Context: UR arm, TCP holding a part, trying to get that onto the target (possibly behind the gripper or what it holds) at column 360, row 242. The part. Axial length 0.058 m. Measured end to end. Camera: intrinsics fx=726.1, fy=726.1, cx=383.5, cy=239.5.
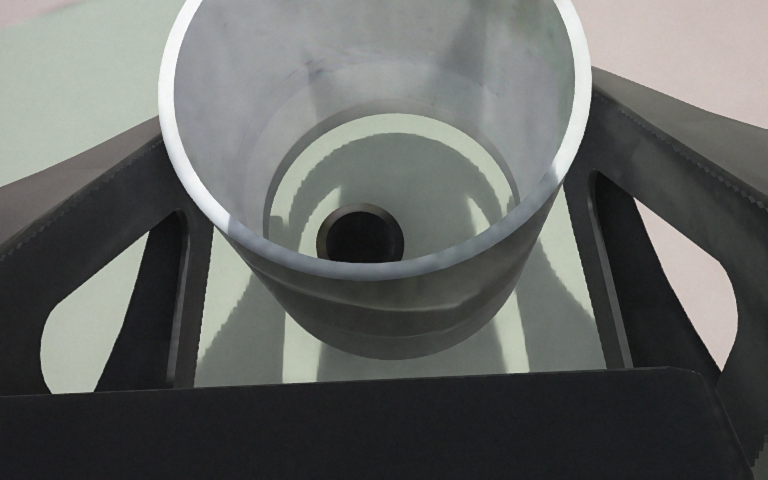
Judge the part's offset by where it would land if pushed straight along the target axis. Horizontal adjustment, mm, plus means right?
-6.1 mm
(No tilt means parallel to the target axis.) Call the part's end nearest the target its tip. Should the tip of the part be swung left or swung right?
It should be swung left.
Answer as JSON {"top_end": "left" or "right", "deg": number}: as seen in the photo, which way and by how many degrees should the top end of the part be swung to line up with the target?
{"top_end": "right", "deg": 6}
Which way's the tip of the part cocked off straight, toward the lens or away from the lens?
Away
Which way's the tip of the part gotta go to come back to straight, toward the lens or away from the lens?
Toward
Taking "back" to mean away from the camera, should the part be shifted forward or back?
forward
